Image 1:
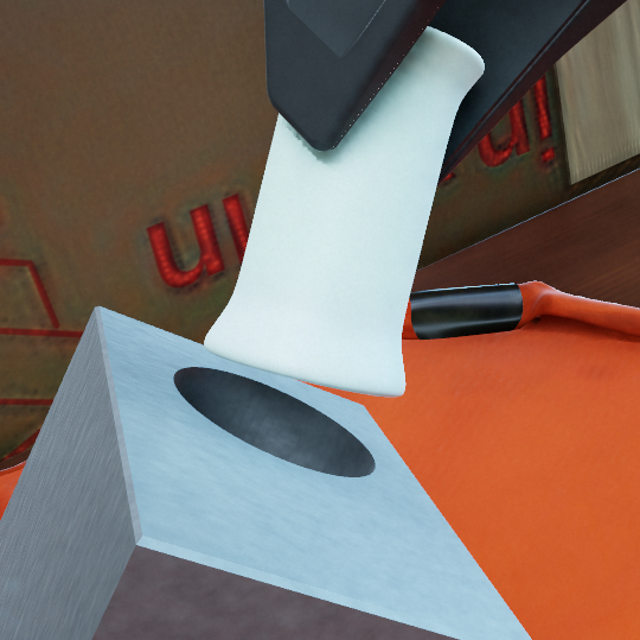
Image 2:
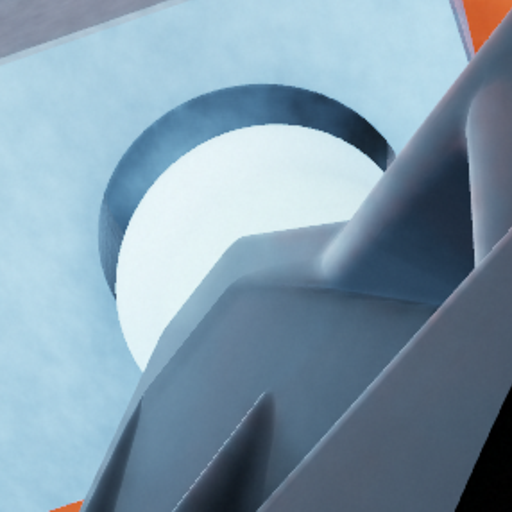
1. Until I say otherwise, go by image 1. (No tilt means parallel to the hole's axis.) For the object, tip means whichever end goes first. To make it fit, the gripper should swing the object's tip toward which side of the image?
Left

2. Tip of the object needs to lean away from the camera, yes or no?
Yes

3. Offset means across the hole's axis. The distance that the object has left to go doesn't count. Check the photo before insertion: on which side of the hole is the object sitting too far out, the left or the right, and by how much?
The right, 0.6 mm

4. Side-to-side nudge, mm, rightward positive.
-0.6 mm
